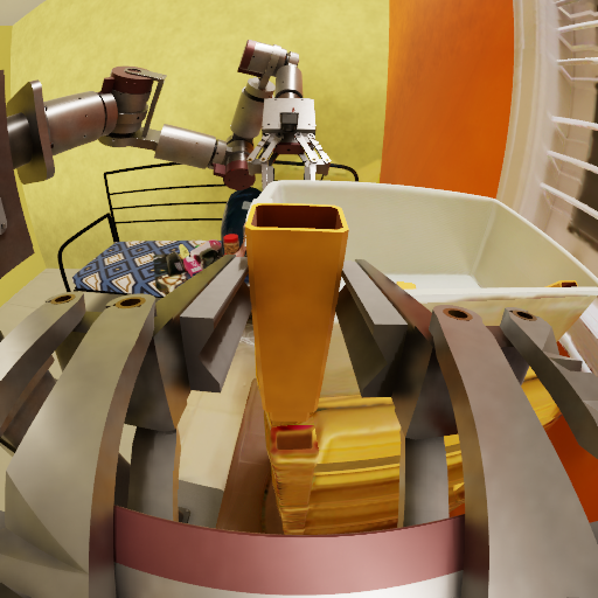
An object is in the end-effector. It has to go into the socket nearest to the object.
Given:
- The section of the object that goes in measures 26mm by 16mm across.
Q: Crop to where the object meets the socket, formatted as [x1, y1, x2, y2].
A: [210, 310, 390, 490]
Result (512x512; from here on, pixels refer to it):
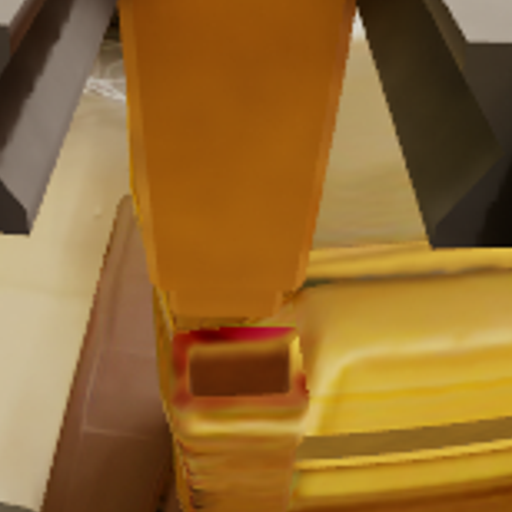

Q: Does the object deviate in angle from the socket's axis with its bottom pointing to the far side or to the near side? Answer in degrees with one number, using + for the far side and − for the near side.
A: 7.2

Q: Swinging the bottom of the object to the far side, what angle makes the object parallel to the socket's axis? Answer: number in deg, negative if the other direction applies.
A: -7.2

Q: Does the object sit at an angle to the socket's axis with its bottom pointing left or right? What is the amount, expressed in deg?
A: Left, 1.2 degrees

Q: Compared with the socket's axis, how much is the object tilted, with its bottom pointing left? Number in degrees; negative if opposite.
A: 1.2

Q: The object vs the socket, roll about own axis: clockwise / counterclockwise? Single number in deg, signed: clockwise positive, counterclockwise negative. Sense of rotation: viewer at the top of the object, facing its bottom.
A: 1.8

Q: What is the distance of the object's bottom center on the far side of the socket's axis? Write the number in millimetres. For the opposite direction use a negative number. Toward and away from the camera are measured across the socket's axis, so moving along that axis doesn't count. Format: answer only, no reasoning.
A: 7

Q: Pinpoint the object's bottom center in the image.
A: (225, 287)

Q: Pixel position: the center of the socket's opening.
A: (239, 368)

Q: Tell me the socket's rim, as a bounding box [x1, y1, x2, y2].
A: [187, 339, 293, 397]

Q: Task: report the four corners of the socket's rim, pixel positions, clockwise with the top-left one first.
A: (187, 342), (288, 339), (293, 394), (187, 397)

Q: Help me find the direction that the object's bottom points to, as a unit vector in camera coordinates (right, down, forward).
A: [-0.04, 0.75, 0.66]

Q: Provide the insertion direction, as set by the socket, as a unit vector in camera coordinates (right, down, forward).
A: [-0.02, 0.83, 0.56]

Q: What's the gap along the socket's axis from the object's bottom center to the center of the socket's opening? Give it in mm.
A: 30 mm

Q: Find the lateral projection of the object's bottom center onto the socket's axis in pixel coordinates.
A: (240, 310)

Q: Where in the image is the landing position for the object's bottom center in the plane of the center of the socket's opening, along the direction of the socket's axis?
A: (226, 347)
